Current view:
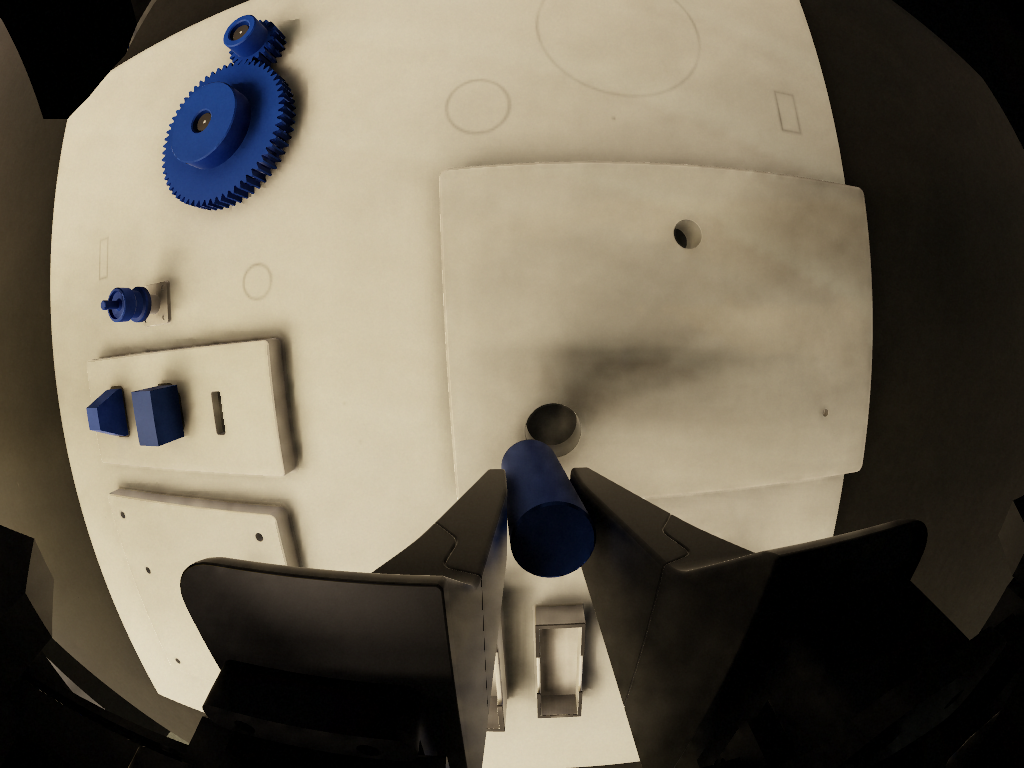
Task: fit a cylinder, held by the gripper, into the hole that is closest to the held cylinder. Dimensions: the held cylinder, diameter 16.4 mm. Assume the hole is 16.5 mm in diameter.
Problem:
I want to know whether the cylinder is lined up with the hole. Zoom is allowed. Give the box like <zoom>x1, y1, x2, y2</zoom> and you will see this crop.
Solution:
<zoom>400, 340, 630, 570</zoom>
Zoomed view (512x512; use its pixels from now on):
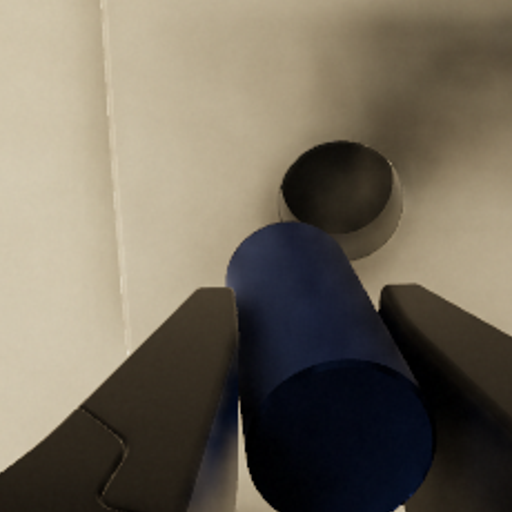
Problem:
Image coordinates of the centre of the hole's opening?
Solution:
(341, 202)
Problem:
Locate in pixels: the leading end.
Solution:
(288, 281)
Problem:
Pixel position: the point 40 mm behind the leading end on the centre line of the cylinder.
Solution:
(329, 407)
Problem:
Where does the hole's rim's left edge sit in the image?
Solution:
(278, 207)
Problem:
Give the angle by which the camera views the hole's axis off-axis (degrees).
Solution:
14 deg
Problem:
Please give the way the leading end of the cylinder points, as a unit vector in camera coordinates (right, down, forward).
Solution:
[-0.06, -0.12, 0.99]
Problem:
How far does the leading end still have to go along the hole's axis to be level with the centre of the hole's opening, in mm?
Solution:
Hard to tell when looking along the axis: about 2 to 17 mm. A look from the side would settle it.
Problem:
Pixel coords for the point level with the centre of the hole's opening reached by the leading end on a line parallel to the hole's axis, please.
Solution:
(288, 264)
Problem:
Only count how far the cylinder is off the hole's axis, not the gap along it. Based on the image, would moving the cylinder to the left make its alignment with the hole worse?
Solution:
Yes
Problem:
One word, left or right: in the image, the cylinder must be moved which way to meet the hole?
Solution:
right
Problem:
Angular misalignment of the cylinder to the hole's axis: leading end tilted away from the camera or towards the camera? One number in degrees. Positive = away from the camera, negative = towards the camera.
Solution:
1
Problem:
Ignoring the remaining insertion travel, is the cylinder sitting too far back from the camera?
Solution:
Yes.
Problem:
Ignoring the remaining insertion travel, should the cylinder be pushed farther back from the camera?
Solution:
No.
